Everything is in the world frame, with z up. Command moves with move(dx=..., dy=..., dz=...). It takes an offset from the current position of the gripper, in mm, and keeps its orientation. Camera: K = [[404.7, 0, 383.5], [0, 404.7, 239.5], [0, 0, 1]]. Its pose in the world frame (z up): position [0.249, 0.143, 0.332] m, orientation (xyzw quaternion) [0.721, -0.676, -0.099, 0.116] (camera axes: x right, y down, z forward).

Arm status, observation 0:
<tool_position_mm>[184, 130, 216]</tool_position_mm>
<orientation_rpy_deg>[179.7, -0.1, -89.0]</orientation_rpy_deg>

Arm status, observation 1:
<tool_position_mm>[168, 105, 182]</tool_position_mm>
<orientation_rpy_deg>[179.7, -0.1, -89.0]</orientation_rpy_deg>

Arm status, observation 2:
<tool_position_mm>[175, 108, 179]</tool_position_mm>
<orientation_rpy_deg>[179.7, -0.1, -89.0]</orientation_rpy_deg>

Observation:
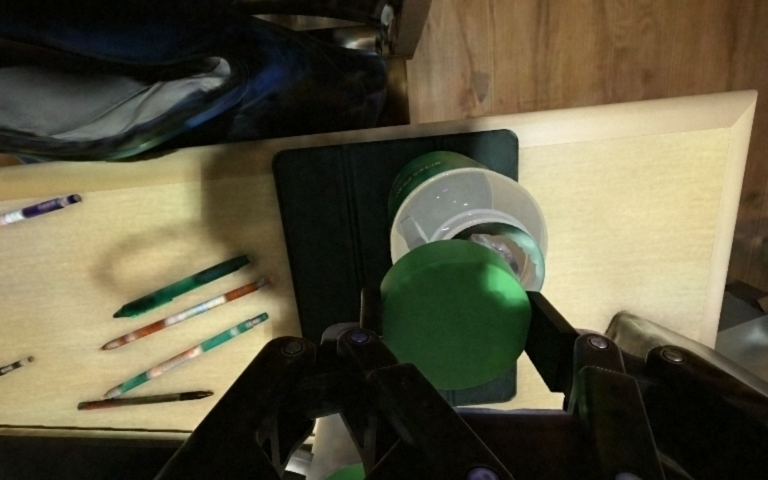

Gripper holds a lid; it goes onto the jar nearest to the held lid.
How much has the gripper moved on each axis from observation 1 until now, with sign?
[7, 3, -3]

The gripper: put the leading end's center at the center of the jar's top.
move(dx=12, dy=-17, dz=-5)

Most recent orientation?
[179.7, -0.1, -89.0]
